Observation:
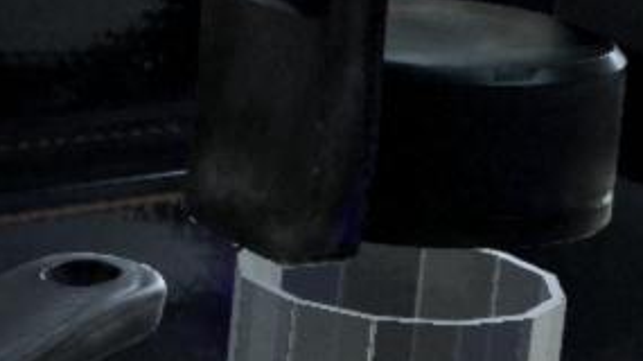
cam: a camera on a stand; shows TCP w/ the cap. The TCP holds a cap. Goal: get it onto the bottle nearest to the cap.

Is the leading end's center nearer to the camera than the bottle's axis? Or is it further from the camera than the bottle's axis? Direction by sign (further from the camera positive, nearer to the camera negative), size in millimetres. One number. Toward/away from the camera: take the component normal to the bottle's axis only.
+4.4

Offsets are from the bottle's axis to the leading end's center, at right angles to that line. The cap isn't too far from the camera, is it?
Yes, it is.

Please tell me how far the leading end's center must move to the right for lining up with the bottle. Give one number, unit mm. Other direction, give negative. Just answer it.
-0.9
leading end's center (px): (416, 212)
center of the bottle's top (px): (401, 276)
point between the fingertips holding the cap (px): (457, 205)
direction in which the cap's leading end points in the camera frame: [-0.07, 0.95, 0.29]
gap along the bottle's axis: 5.9 mm
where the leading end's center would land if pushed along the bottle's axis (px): (411, 265)
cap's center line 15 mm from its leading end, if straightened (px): (431, 72)
